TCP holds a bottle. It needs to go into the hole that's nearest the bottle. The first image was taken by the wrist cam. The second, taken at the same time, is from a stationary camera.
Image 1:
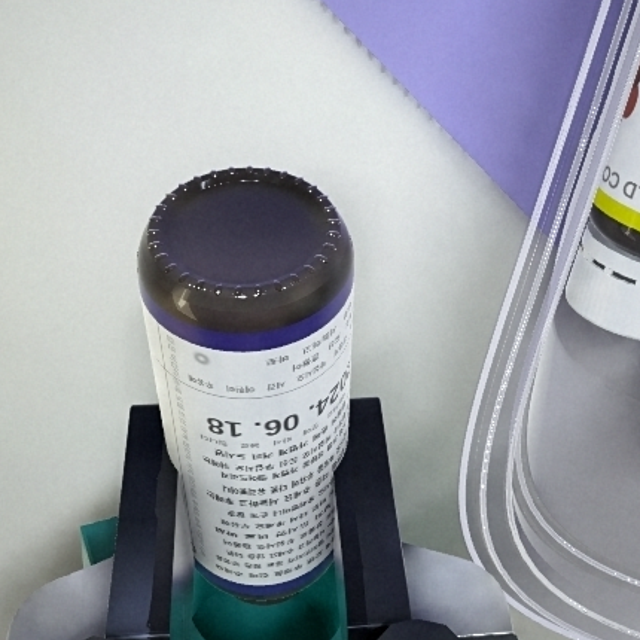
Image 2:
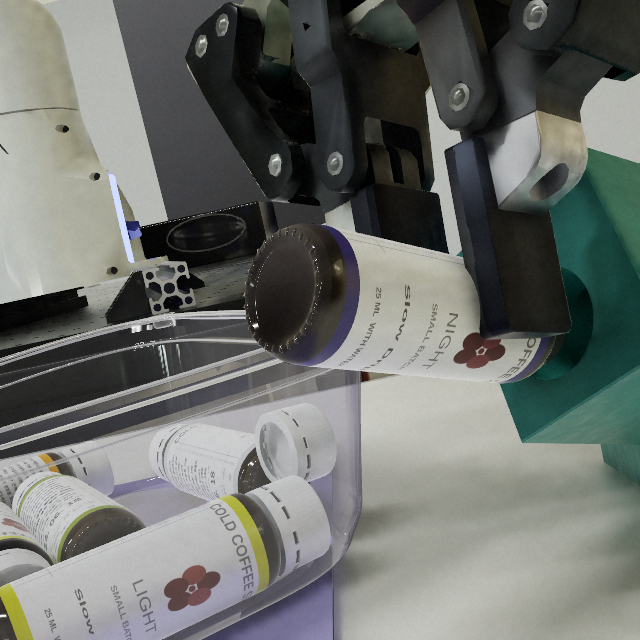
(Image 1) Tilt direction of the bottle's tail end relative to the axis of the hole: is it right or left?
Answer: left
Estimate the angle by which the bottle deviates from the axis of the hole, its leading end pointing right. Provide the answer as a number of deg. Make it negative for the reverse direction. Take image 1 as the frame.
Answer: +7
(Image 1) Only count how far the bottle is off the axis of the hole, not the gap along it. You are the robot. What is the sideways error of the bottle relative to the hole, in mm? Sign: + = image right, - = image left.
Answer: -1.1 mm
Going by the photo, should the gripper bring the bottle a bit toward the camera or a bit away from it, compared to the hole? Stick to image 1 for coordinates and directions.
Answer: A bit toward the camera, 2.4 mm.
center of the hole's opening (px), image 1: [267, 589]
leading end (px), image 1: [266, 558]
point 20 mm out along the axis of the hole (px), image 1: [279, 522]
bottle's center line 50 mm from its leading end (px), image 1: [252, 348]
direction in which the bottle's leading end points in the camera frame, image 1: [-0.02, 0.69, 0.72]
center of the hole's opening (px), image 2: [546, 322]
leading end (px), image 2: [533, 330]
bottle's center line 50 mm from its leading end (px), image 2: [367, 304]
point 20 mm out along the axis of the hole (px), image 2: [481, 314]
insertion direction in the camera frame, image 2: [0.83, 0.09, 0.55]
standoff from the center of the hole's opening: 0.53 cm
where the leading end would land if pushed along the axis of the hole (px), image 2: [550, 332]
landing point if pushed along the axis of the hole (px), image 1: [263, 574]
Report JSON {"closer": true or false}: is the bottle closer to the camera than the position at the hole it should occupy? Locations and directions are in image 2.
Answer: {"closer": true}
